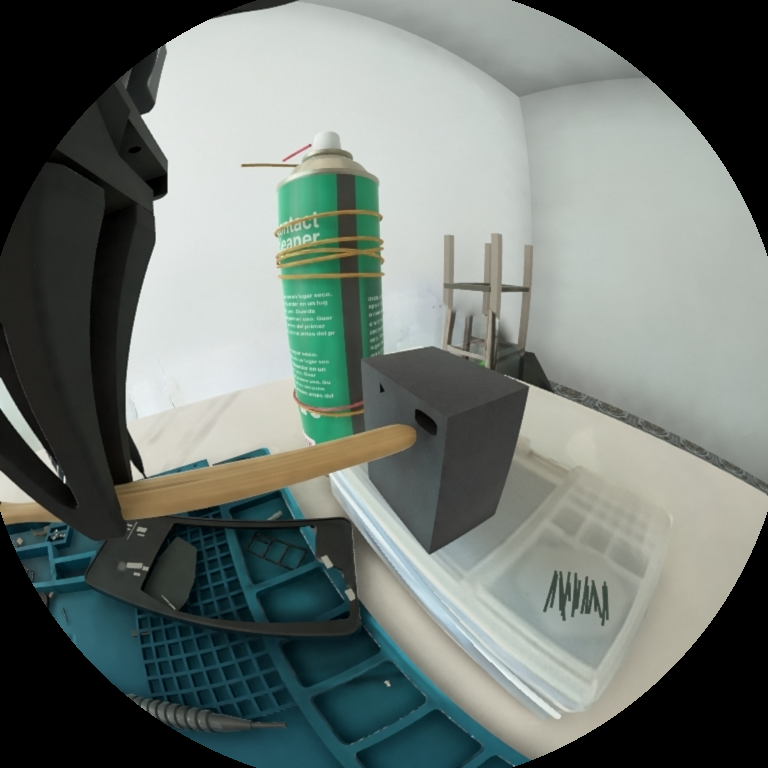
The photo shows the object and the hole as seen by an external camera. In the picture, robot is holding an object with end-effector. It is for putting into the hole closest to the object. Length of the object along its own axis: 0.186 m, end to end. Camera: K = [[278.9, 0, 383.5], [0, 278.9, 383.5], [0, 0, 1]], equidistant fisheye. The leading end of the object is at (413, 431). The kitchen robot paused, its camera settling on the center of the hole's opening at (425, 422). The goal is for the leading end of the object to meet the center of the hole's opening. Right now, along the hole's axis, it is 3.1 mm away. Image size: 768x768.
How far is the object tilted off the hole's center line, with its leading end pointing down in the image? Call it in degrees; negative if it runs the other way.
1
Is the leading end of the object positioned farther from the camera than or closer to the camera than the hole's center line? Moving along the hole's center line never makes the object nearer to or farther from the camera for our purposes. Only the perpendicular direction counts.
farther
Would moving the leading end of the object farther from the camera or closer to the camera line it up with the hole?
closer
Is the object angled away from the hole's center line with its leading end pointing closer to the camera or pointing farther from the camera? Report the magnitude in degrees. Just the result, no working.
1 degree closer
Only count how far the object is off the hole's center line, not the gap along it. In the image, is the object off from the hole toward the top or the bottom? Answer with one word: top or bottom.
bottom
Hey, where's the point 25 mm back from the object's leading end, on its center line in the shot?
(333, 455)
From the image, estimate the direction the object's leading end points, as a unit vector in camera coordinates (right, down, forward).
[0.89, -0.19, 0.41]
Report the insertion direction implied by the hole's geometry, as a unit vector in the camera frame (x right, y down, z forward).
[0.88, -0.21, 0.43]
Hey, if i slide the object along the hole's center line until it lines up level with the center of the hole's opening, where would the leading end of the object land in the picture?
(422, 428)
